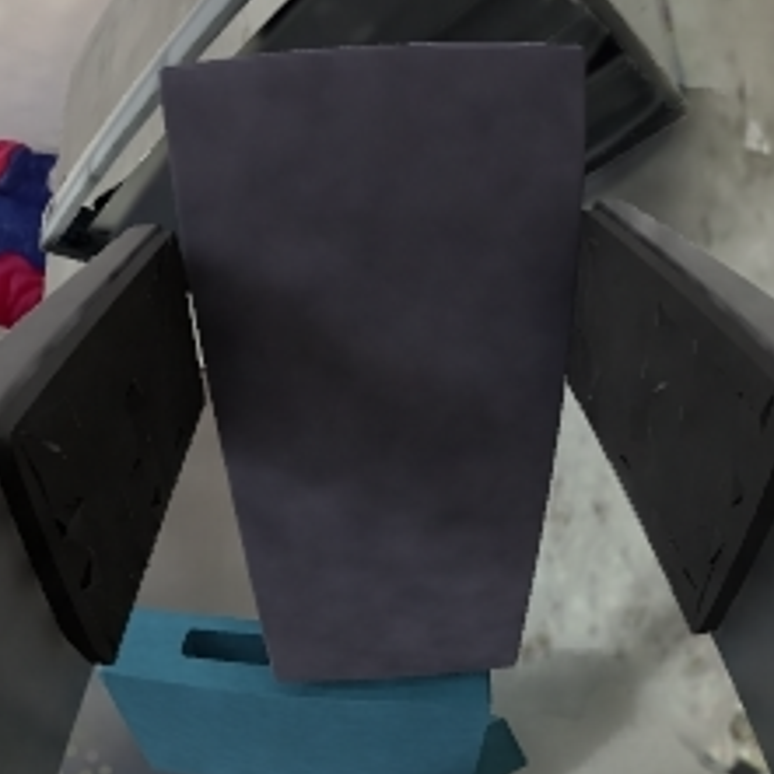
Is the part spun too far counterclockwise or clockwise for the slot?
Counterclockwise
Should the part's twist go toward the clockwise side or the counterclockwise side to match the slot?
clockwise
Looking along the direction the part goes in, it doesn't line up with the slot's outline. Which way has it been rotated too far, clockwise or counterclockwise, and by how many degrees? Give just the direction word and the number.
counterclockwise 6
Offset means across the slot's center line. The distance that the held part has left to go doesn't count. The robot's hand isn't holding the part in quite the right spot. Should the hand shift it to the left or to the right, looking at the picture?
It should shift it to the left.
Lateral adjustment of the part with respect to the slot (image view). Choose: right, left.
Left
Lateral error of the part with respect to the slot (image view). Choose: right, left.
Right
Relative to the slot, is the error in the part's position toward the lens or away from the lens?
Toward the lens
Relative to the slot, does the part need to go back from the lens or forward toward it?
Back from the lens, 9.3 mm.
